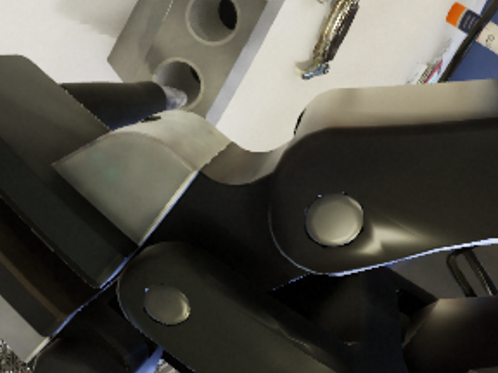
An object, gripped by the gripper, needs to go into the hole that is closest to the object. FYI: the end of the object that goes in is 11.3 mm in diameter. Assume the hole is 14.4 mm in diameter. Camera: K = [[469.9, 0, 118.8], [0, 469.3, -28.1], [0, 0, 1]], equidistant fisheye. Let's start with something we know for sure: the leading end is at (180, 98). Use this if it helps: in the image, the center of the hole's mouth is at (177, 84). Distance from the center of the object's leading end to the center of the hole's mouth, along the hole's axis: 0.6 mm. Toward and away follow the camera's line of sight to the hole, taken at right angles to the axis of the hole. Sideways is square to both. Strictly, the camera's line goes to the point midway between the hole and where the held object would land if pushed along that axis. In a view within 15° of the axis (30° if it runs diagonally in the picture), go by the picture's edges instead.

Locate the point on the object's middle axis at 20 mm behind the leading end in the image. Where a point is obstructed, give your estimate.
(147, 102)
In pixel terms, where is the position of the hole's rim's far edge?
(159, 96)
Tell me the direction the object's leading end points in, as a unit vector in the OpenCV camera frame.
[0.55, 0.18, 0.82]
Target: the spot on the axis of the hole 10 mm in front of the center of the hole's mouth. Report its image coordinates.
(165, 91)
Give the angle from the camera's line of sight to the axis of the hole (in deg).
23
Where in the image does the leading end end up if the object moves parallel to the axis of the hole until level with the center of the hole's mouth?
(181, 97)
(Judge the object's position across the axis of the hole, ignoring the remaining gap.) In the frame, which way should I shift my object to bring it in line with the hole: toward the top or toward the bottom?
top
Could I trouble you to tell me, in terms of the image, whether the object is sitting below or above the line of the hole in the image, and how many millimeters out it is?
Below, 4.0 mm
